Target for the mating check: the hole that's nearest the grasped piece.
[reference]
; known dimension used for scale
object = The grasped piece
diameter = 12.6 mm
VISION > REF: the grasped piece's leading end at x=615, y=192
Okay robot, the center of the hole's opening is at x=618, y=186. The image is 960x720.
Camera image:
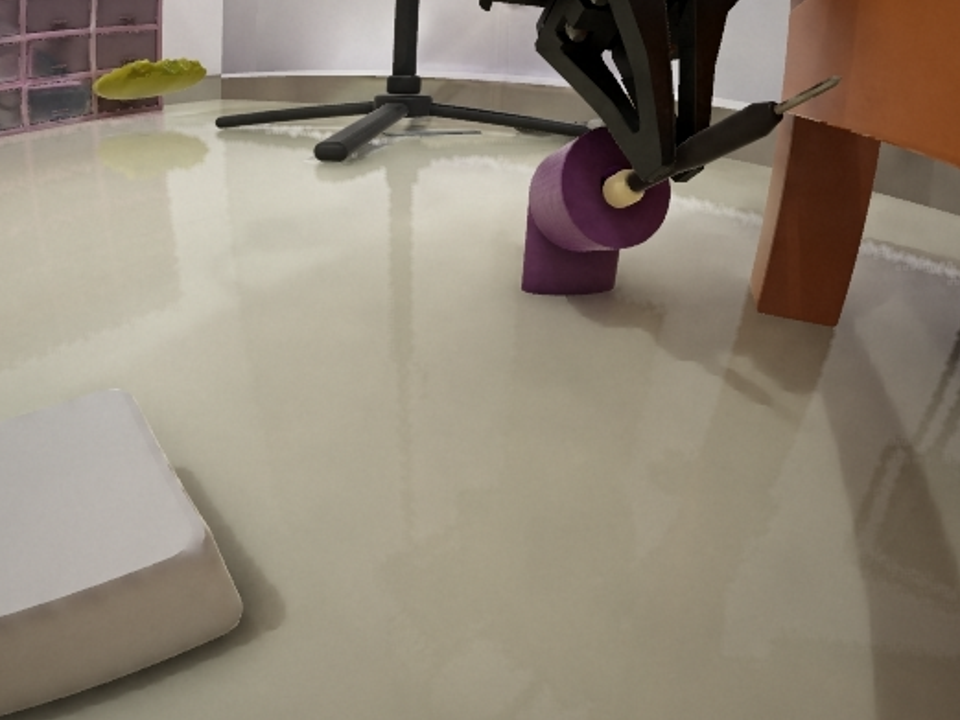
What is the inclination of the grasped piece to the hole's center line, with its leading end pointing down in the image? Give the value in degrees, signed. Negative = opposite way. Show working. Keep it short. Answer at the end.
Leading end at x=615, y=192
50 mm back along its center line: x=689, y=155
If it were straight, that would be at x=687, y=172
The difference has a component of 15.5 px up in the image
At about 3.3 px/mm, that's 15.5 / 3.3 = 4.7 mm
Its rear end leans asin(4.7 / 50) = 5° that way, so its leading end points down in the image
=> 5
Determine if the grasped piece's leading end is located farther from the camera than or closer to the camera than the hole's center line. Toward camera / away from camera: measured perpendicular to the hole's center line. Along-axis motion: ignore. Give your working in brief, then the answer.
Leading end at x=615, y=192, hole at x=618, y=186
Gap along the axis ≈ 0.5 mm
Pushed straight in, it lands at x=615, y=192
Its miss has a component of 5.2 px closer to the camera
Scale that way ≈ 2.26 px/mm
Offset = 5.2 / 2.26 = 2.3 mm
=> closer
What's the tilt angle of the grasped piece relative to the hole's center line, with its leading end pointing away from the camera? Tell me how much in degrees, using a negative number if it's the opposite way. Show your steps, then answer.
If it were straight, the grasped piece would be seen about 27° from end-on
It's seen about 31° from end-on
Its rear end leans 31 - 27 = 4° farther from the camera, so its leading end points closer to the camera
=> -4
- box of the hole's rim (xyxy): [600, 166, 636, 206]
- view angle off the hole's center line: 28°
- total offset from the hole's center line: 3.2 mm
